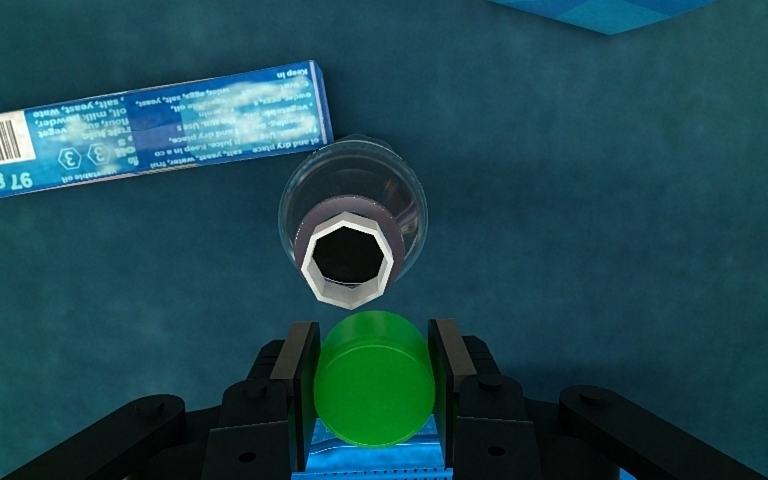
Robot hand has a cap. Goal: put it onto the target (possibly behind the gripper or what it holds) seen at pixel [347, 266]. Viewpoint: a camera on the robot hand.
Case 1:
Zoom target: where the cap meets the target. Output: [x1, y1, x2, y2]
[120, 100, 500, 480]
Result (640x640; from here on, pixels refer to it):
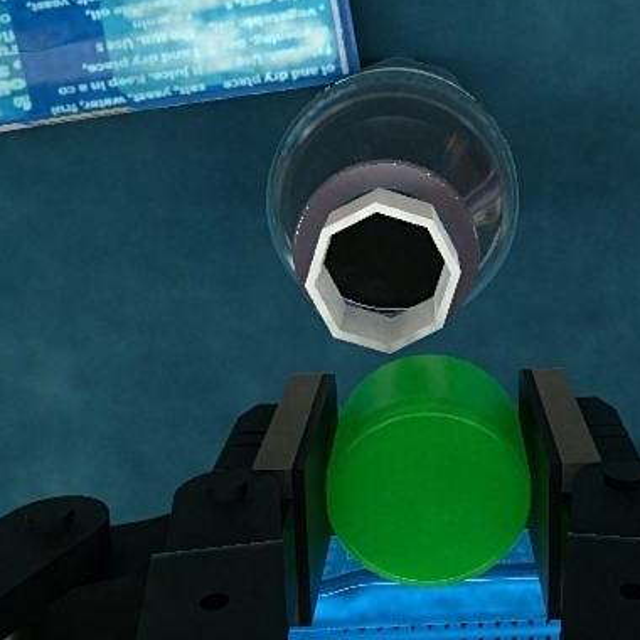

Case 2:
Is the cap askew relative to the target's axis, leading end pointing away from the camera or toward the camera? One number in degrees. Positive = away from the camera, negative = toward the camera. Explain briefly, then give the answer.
If it were straight, the cap would be seen about 23° from end-on
It's seen about 26° from end-on
Its tail end leans 26 - 23 = 3° away from the camera, so its leading end points toward the camera
Answer: -3

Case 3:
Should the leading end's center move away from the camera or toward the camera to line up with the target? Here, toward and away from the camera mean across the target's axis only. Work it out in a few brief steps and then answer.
Leading end at [429, 441], target at [382, 279]
Gap along the axis ≈ 3.2 mm
Pushed straight on, it lands at [429, 434]
Its miss has a component of 153.4 px away from the camera
Scale that way ≈ 5.78 px/mm
Offset = 153.4 / 5.78 = 26.5 mm
Answer: Toward

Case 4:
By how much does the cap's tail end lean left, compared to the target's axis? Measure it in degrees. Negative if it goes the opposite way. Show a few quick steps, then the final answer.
Leading end at [429, 441]
10 mm back along its center line: [428, 470]
If it were straight, that would be at [430, 468]
The difference has a component of 1.3 px left
At about 6.45 px/mm, that's 1.3 / 6.45 = 0.2 mm
Its tail end leans asin(0.2 / 10) = 1° that way, so its leading end points right
Answer: 1
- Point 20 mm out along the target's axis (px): [378, 313]
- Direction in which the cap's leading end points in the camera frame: [-0.01, -0.24, 0.97]
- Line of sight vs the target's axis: 14 deg
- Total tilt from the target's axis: 3 deg
